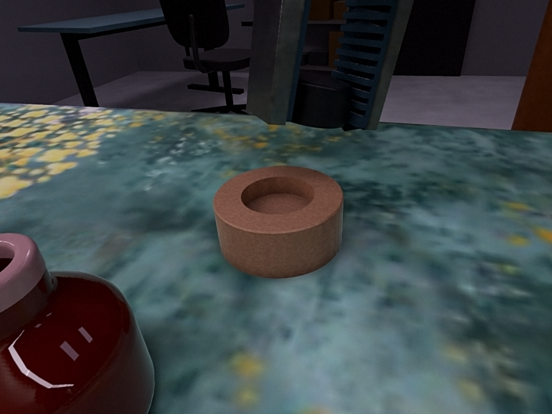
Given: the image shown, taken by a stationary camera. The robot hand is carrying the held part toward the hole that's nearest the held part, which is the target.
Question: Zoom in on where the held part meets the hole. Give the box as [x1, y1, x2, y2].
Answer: [200, 80, 410, 290]
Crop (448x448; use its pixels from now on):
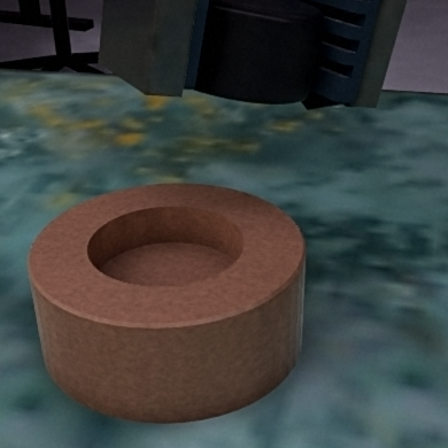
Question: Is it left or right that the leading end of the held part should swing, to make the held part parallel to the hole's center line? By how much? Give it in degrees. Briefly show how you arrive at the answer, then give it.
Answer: Leading end at (232, 81)
10 mm back along its center line: (245, 22)
If it were straight, that would be at (232, 22)
The difference has a component of 13.2 px right
At about 6.06 px/mm, that's 13.2 / 6.06 = 2.2 mm
Its upper end leans asin(2.2 / 10) = 13° that way, so its leading end points left
Answer: right, 13°
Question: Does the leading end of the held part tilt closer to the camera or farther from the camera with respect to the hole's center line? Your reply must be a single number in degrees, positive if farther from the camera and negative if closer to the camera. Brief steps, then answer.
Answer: Leading end at (232, 81)
10 mm back along its center line: (245, 22)
If it were straight, that would be at (232, 22)
The difference has a component of 1.4 px farther from the camera
At about 1.64 px/mm, that's 1.4 / 1.64 = 0.9 mm
Its upper end leans asin(0.9 / 10) = 5° that way, so its leading end points closer to the camera
Answer: -5
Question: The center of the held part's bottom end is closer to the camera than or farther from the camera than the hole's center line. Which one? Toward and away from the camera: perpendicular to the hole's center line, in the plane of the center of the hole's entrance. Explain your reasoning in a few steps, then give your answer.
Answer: Leading end at (232, 81), hole at (165, 243)
Gap along the axis ≈ 27.7 mm
Pushed straight in, it lands at (234, 222)
Its miss has a component of 17.7 px farther from the camera
Scale that way ≈ 2.63 px/mm
Offset = 17.7 / 2.63 = 6.7 mm
Answer: farther
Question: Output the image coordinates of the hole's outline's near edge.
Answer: (163, 286)
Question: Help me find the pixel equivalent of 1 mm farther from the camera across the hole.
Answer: 2.7
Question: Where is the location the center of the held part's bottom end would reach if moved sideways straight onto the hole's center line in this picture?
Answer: (156, 98)
